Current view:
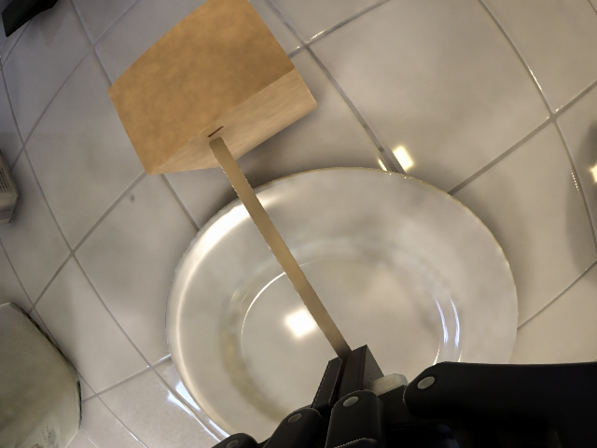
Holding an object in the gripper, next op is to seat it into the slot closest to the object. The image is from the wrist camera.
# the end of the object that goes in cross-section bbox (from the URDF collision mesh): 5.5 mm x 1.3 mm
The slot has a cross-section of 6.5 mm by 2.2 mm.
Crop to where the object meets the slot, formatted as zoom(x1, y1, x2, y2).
zoom(180, 110, 300, 230)
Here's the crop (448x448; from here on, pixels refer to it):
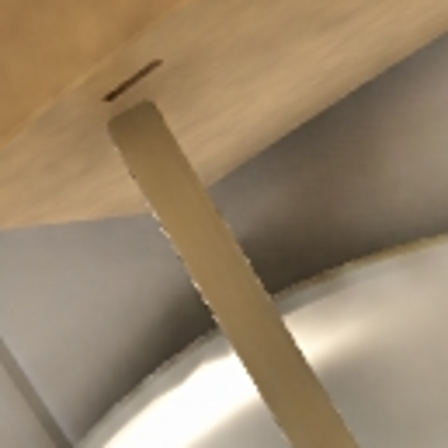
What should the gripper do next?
Tilt the object's rear end 6° away from the camera, pivoting on its leading end. Turn it 24° counterclockwise, as seen from its rear end. Shift the object 1.9 mm right and 5.2 mm toward the camera. Then guide it straight in.
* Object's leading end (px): (127, 112)
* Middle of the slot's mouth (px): (132, 80)
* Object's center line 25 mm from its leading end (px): (255, 335)
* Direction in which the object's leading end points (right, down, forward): [-0.52, -0.86, 0.01]
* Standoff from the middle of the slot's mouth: 0.9 mm
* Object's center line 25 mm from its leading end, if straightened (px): (258, 337)
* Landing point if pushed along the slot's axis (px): (123, 104)
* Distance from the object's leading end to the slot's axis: 5.5 mm
